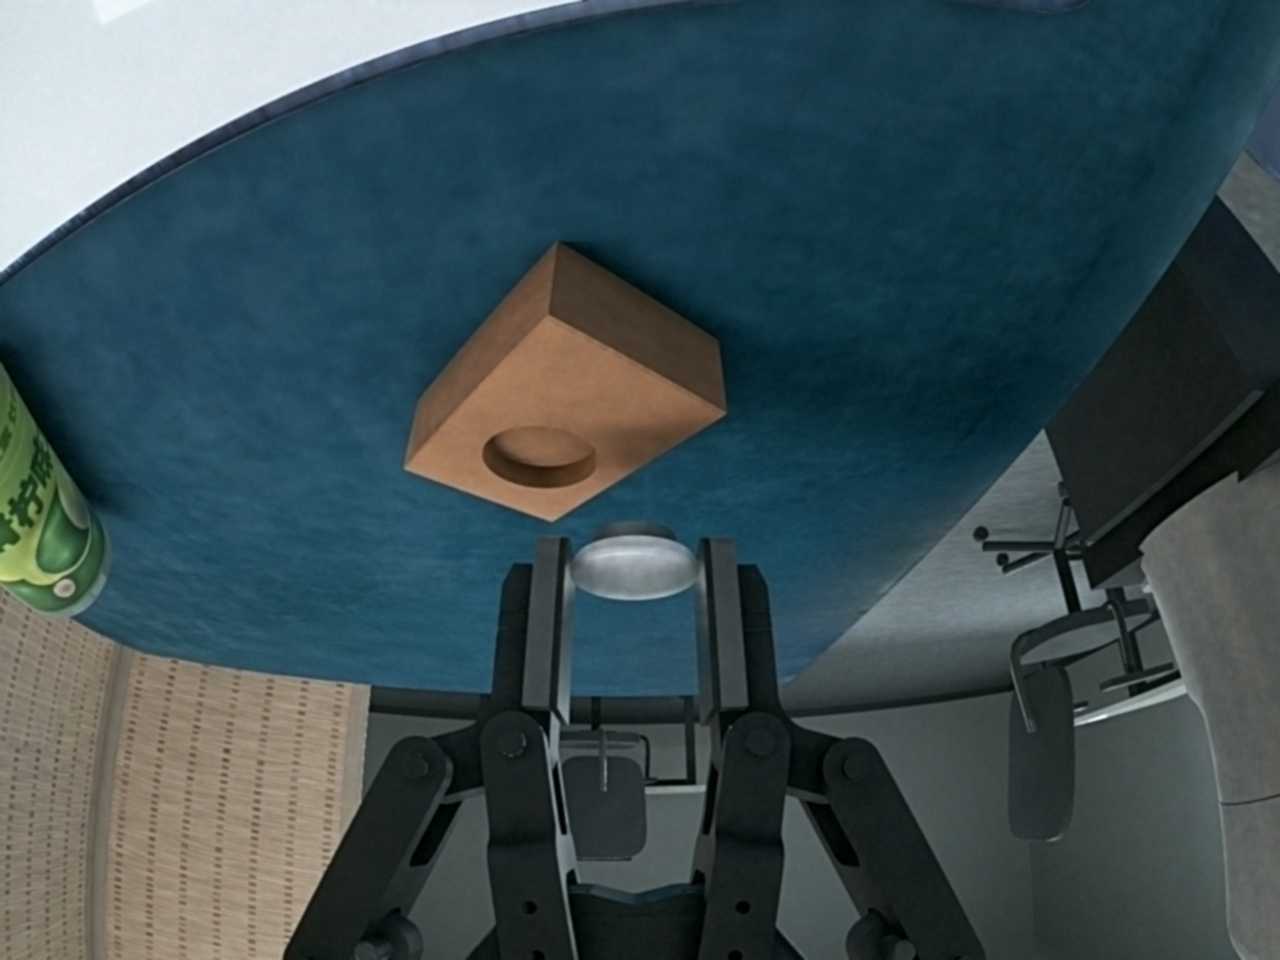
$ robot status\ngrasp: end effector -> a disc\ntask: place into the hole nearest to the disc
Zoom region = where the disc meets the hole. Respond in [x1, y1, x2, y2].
[370, 240, 870, 740]
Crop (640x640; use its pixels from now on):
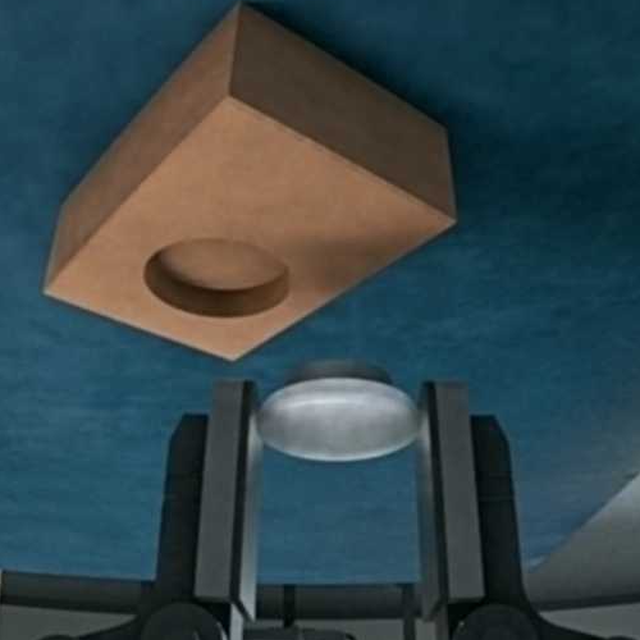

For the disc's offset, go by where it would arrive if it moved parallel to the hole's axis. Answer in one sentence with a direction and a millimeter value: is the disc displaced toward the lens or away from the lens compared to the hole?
It is displaced 7.8 mm toward the lens.

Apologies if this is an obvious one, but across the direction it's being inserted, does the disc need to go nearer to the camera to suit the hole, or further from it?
further

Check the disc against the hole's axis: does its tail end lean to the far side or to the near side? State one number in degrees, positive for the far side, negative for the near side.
-1

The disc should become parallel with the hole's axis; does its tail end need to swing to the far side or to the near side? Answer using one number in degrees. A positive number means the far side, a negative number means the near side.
1

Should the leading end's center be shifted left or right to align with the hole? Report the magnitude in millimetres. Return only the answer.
23.1 mm left

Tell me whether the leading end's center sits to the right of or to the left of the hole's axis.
right
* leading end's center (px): (338, 384)
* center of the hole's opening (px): (217, 281)
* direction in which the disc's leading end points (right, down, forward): [-0.01, -0.86, 0.51]
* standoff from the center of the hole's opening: 25.2 mm
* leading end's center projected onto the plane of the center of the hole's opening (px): (336, 263)
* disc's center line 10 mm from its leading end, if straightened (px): (338, 437)
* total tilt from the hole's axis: 1°
